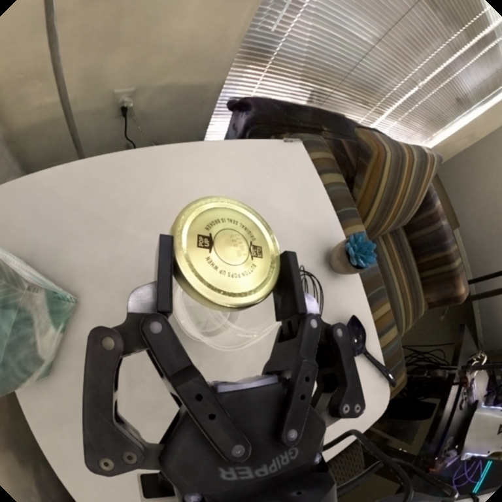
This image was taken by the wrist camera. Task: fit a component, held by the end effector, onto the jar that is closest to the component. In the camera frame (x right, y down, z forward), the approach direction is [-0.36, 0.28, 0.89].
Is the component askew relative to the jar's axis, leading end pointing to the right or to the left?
Left
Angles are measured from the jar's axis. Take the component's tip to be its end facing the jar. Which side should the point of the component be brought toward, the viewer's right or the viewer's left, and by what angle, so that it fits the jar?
The viewer's right, 9°
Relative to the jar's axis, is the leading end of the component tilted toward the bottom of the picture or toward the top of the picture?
Down
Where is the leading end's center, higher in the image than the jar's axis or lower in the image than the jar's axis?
Higher
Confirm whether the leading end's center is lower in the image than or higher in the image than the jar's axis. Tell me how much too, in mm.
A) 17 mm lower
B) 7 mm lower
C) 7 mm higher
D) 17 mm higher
D
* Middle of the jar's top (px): (254, 288)
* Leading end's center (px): (224, 253)
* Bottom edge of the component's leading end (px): (226, 312)
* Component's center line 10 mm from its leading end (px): (232, 246)
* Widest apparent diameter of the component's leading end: 117 px
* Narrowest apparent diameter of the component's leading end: 98 px
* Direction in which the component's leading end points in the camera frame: [-0.50, 0.39, 0.77]
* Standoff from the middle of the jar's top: 13 mm
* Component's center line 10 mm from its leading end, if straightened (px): (229, 248)
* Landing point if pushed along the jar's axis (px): (218, 259)
